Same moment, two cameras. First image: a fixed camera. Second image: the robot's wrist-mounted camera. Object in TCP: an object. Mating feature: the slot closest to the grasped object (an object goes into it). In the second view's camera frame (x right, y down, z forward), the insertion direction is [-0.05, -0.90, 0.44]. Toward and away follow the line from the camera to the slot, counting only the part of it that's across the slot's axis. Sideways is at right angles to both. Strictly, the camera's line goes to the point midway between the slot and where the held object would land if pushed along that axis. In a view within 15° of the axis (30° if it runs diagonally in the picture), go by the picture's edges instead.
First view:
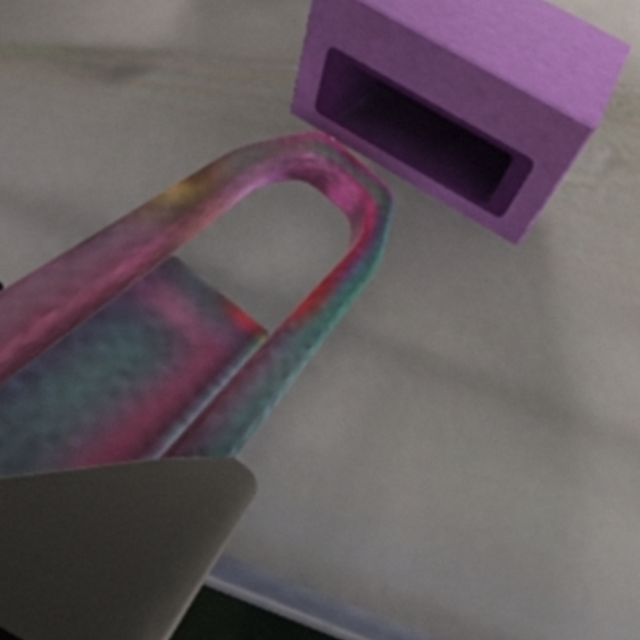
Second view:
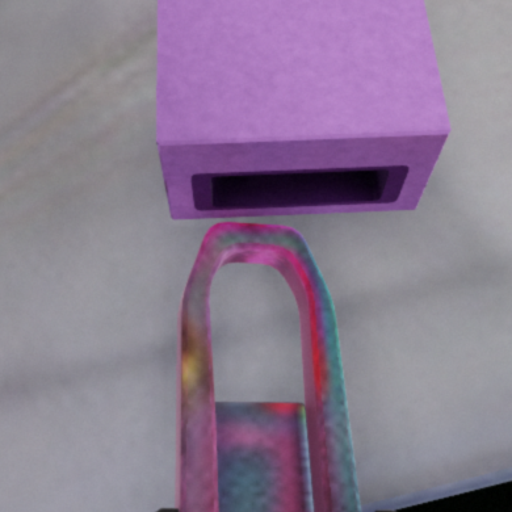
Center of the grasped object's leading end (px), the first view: (351, 172)
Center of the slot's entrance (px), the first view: (417, 134)
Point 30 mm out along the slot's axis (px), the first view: (301, 247)
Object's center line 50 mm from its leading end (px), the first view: (85, 415)
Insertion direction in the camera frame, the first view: [0.41, -0.53, 0.75]
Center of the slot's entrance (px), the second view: (298, 189)
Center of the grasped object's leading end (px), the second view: (251, 231)
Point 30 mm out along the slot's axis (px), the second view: (314, 367)
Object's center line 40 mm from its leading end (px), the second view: (265, 463)
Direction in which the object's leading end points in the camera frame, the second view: [-0.05, -0.90, 0.43]
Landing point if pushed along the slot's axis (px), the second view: (251, 225)
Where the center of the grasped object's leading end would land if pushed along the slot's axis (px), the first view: (354, 169)
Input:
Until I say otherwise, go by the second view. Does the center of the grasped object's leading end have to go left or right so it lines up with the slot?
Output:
Right
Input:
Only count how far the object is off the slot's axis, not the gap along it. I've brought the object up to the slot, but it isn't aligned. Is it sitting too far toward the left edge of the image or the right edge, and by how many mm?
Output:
The left edge, 8 mm
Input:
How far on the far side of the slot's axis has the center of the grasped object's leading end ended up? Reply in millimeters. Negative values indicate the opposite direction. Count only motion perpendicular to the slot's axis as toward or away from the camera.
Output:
12
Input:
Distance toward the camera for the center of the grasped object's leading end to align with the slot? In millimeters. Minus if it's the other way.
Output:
12
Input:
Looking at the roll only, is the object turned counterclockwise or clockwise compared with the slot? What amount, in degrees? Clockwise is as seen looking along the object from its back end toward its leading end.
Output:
Clockwise, 13°
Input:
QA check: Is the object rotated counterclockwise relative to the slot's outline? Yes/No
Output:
No
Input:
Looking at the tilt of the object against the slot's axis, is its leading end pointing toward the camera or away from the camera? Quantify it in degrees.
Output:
0°
